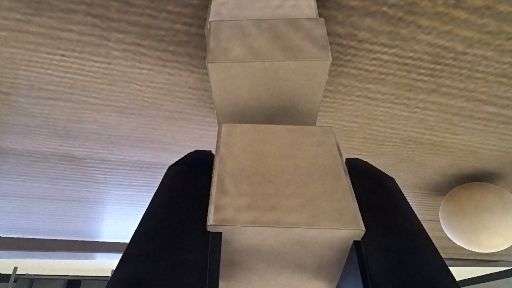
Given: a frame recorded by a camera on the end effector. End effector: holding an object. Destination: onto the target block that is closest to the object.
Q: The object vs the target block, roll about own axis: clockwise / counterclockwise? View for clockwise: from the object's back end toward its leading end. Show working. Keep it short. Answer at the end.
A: Across its leading end, its midline runs from (220, 161) to (326, 164)
Matched to the target block, that would run from (220, 163) to (326, 163)
So it's rolled about 3° clockwise
Answer: clockwise

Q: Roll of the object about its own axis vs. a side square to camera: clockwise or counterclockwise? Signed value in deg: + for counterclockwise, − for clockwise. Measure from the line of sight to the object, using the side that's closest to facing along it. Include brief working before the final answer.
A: Across its leading end, its midline runs from (220, 161) to (326, 164)
Square to the camera, that would run from (220, 165) to (326, 161)
So it's rolled about 6° clockwise
Answer: -6

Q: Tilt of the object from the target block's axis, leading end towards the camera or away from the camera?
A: away

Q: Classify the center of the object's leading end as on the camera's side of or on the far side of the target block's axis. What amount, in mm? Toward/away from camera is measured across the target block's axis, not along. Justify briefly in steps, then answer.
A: Leading end at (273, 163), target block at (266, 132)
Gap along the axis ≈ 12.2 mm
Pushed straight on, it lands at (271, 127)
Its miss has a component of 4.3 px towards the camera
Scale that way ≈ 1.82 px/mm
Offset = 4.3 / 1.82 = 2.4 mm
Answer: 2.4 mm to the camera's side
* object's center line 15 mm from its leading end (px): (275, 207)
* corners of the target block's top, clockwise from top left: (204, 61), (333, 58), (304, 174), (226, 176)
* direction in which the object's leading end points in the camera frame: [0.00, -0.69, 0.73]
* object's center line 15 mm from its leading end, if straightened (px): (276, 214)
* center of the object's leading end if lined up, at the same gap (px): (268, 167)
